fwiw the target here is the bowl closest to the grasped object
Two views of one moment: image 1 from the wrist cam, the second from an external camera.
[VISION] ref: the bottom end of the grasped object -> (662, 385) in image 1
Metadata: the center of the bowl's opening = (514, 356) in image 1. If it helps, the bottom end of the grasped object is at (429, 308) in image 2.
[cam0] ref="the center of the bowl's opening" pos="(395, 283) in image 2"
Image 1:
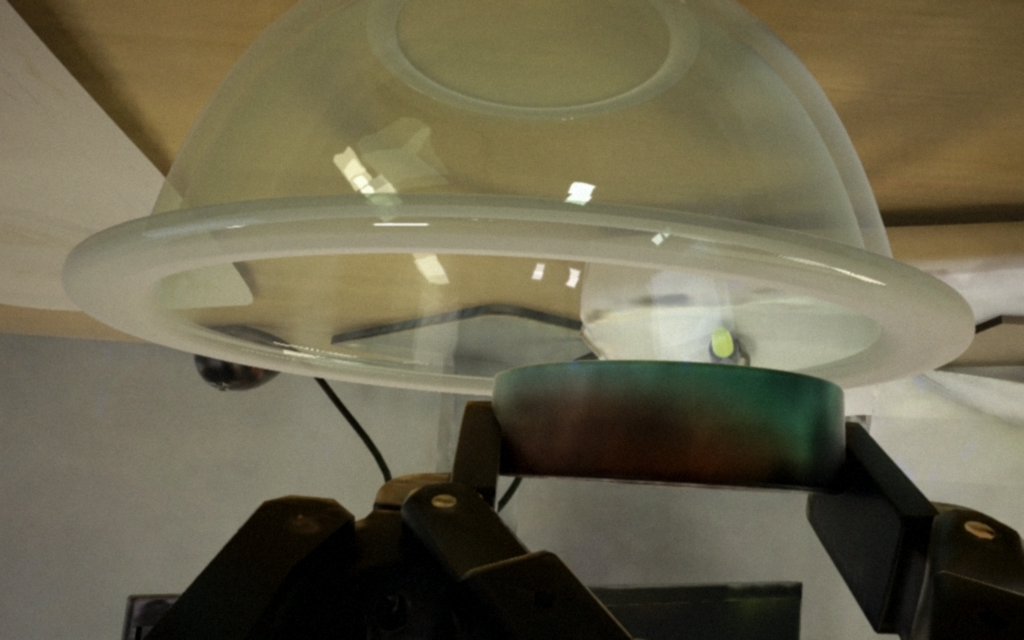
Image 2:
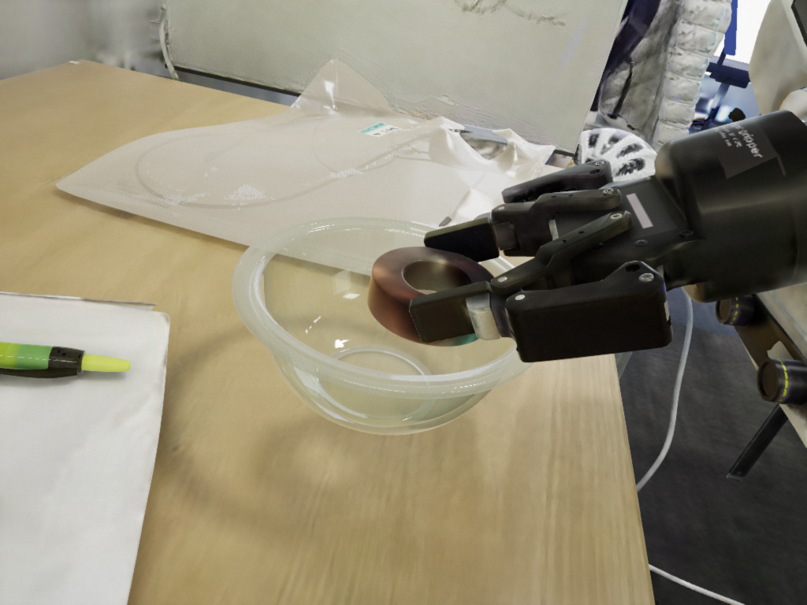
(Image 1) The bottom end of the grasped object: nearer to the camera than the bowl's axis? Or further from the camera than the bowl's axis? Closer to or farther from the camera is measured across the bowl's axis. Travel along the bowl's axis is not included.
nearer
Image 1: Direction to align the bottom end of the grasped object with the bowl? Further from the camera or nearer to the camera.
further
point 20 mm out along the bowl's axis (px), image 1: (508, 447)
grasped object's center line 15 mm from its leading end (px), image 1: (660, 463)
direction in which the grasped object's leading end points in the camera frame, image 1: [0.06, -0.98, 0.20]
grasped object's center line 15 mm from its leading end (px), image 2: (435, 284)
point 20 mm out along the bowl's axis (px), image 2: (400, 253)
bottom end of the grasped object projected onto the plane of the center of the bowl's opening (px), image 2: (427, 319)
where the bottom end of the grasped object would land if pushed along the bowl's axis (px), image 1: (663, 348)
